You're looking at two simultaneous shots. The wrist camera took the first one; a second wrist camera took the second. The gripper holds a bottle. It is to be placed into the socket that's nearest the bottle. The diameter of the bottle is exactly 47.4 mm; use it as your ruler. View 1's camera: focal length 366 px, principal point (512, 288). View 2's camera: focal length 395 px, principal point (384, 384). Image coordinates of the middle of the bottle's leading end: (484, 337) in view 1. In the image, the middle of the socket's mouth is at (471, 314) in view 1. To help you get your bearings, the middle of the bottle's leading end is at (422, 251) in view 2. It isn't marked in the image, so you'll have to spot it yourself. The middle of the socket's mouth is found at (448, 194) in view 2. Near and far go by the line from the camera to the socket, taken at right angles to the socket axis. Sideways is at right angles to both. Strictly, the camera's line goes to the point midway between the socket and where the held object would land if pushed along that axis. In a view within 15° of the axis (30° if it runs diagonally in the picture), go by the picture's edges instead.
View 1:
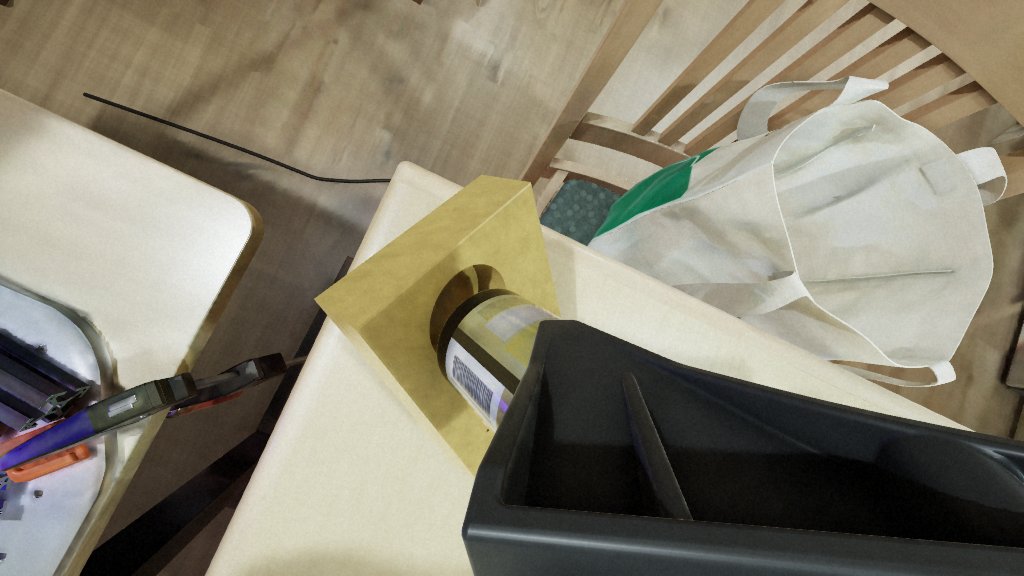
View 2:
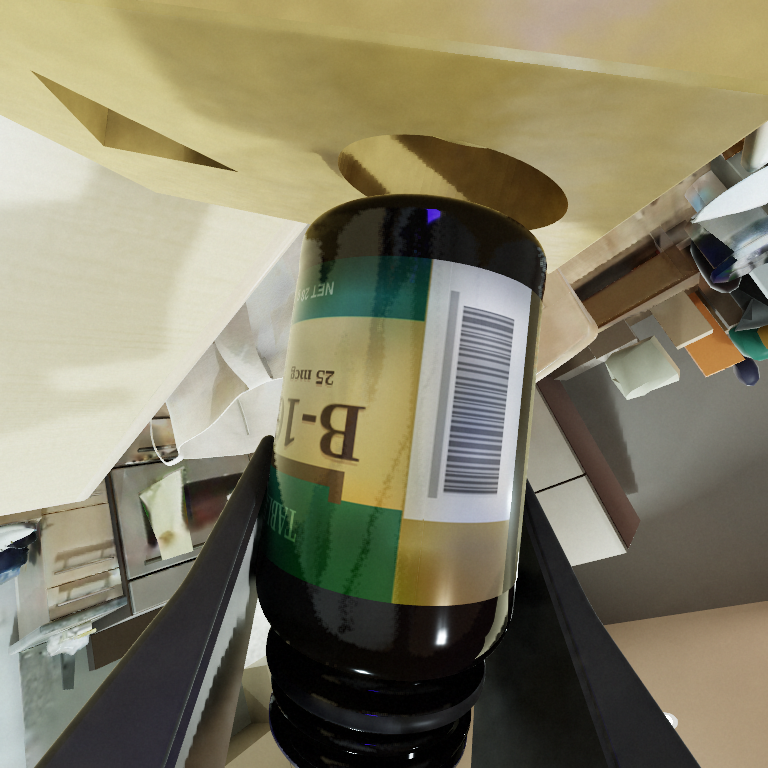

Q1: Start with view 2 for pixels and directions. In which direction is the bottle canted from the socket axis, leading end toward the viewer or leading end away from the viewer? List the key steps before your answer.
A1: If it were straight, the bottle would be seen about 79° from end-on
It's seen about 67° from end-on
Its tail end leans 79 - 67 = 12° toward the viewer, so its leading end points away from the viewer
Final answer: away
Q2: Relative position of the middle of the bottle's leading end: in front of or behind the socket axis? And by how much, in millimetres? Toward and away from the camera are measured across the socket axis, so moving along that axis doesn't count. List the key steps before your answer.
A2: View 2: leading end at (422, 251), socket at (448, 194)
View 1: leading end at (484, 337), socket at (471, 314)
Let g be the gap along the axis, d the offset away from view 2's camera, and s the offset to the right in view 2
s ≈ -2.4 mm
In view 2 it looks 11.1 mm out along the axis: 0.95 g + 0.31 d = 11.1
In view 1 it looks 6.7 mm across the axis (down is positive): -0.83 d - 0.56 s = 6.7
Solving: g = 13.8 mm, d = -6.5 mm
Final answer: in front, 6.5 mm
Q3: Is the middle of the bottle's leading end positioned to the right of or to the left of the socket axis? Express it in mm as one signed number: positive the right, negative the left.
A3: -2.4
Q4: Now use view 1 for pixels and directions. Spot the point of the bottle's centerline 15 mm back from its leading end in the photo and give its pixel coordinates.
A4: (503, 352)
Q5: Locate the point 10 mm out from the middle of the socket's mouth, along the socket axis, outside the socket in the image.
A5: (487, 321)
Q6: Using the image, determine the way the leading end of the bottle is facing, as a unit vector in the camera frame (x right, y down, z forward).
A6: [-0.57, -0.31, 0.76]
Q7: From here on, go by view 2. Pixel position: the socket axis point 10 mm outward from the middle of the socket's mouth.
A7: (436, 242)
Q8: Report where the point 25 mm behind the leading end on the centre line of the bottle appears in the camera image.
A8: (408, 373)
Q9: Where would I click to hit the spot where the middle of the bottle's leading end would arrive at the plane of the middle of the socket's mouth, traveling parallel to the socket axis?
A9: (439, 180)
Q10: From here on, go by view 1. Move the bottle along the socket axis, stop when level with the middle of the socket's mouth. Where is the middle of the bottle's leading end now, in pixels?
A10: (463, 326)
